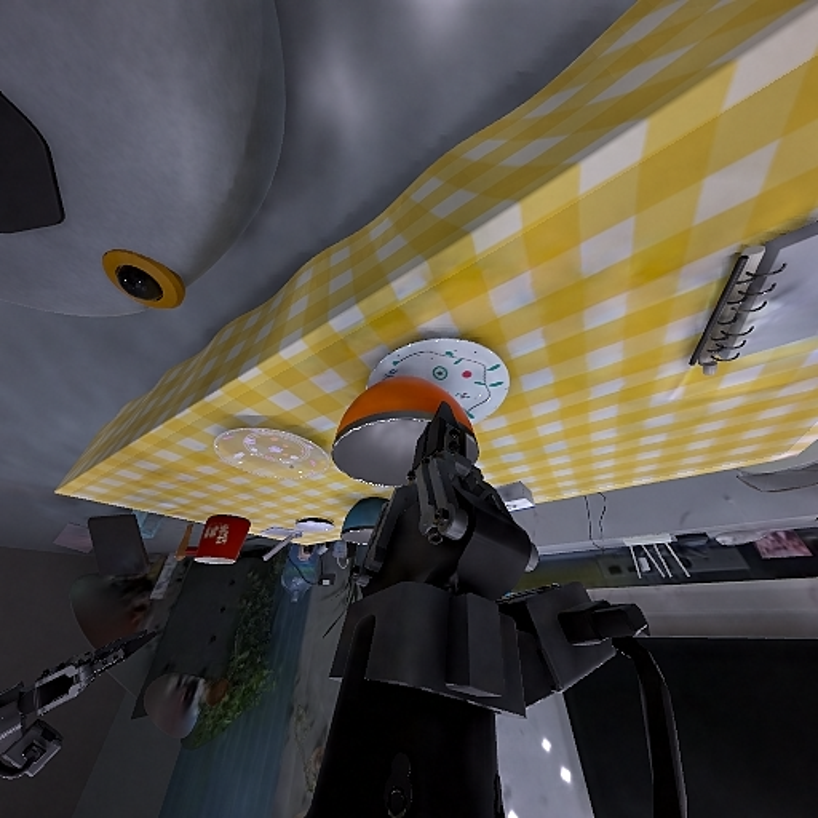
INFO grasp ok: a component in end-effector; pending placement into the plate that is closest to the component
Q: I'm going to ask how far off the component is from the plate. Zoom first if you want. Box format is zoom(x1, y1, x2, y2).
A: zoom(240, 250, 540, 550)
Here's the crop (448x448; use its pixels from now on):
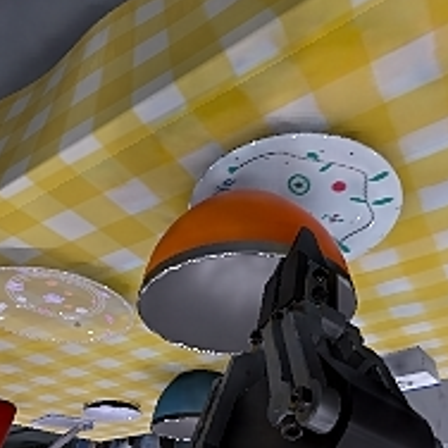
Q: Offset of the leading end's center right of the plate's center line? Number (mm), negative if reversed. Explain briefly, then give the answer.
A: Leading end at (246, 223), plate at (294, 219)
Gap along the axis ≈ 3.3 mm
Pushed straight in, it lands at (246, 219)
Its miss has a component of 47.4 px left
Scale that way ≈ 1.48 px/mm
Offset = 47.4 / 1.48 = 32.0 mm
Answer: -32.0
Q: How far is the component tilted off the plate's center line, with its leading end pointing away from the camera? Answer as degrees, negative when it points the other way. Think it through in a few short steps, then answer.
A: If it were straight, the component would be seen about 50° from end-on
It's seen about 50° from end-on
Its back end leans 50 - 50 = 0°
Answer: 0
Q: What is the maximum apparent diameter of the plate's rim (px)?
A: 190
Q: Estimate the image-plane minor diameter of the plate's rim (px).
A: 123
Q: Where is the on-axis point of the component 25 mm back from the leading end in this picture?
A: (246, 253)
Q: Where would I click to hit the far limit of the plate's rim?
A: (293, 270)
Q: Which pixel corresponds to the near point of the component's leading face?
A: (241, 186)
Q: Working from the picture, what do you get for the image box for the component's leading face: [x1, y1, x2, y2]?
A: [194, 186, 298, 252]
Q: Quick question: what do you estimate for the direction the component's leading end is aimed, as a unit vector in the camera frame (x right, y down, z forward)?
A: [-0.02, -0.79, 0.61]
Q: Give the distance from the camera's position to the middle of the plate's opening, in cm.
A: 27.3 cm
